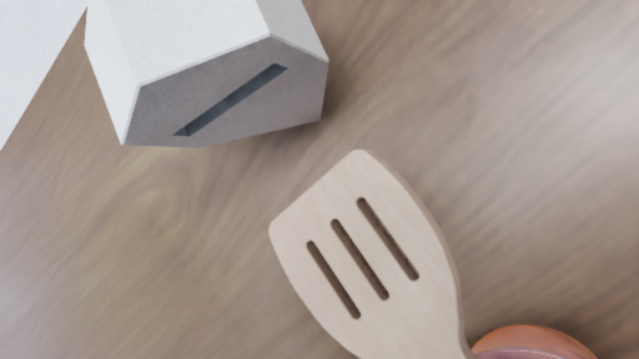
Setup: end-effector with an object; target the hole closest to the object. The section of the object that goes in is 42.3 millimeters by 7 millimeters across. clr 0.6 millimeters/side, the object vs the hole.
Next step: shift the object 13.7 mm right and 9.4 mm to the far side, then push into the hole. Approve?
No. That move goes the wrong way. Swing the object's rear end 10° left and 7° to the far side, pivoting on its leading end. Shift the object 13.7 mm left and 9.4 mm to the far side. Then guide it straight in.
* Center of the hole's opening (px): (228, 103)
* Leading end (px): (314, 186)
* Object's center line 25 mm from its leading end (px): (366, 262)
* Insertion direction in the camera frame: [-0.40, -0.90, 0.16]

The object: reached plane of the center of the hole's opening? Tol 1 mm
No
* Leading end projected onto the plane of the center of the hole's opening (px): (265, 74)
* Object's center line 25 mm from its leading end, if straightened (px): (351, 270)
